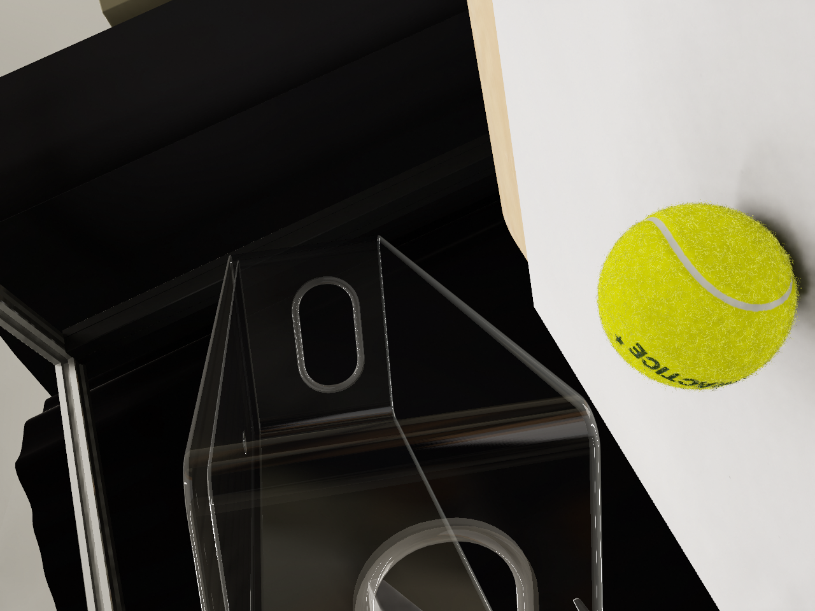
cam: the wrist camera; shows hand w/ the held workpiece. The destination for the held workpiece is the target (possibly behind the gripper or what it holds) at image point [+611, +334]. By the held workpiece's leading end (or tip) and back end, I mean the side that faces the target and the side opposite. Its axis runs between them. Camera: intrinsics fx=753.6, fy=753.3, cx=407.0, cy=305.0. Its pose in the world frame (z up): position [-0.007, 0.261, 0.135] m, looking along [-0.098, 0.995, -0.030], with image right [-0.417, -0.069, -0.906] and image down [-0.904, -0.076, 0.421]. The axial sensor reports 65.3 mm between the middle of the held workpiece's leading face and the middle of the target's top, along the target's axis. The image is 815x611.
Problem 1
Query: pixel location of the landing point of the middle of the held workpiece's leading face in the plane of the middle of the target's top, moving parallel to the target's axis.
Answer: (611, 335)

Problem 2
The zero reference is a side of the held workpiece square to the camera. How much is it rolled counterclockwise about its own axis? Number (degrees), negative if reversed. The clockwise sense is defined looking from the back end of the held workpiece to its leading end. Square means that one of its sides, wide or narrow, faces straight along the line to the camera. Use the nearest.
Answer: -22

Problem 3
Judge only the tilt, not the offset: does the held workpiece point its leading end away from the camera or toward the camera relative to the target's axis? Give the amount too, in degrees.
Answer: Away, 11°

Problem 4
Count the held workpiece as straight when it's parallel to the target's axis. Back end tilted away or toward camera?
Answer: toward

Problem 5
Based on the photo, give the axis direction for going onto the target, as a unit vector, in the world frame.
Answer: [0.00, 0.00, -1.00]

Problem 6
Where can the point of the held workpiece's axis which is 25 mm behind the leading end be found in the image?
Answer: (376, 423)

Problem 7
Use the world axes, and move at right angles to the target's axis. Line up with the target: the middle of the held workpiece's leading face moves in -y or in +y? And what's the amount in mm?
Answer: -y, 0.4 mm

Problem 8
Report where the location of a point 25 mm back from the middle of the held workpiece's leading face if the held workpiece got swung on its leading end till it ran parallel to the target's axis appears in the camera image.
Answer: (381, 443)

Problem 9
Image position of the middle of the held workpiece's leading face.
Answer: (445, 413)

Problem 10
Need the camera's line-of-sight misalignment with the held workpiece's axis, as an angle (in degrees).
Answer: 78°

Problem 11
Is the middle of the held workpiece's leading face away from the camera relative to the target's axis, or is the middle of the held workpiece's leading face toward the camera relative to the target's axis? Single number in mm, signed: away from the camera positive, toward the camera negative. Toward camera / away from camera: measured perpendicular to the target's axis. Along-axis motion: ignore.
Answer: 0.5

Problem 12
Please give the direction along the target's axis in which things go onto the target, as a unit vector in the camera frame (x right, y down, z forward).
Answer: [0.91, -0.42, 0.03]

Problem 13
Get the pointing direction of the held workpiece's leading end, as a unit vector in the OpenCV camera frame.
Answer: [0.98, -0.12, 0.17]

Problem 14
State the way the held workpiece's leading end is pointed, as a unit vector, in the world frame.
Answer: [-0.32, 0.11, -0.94]
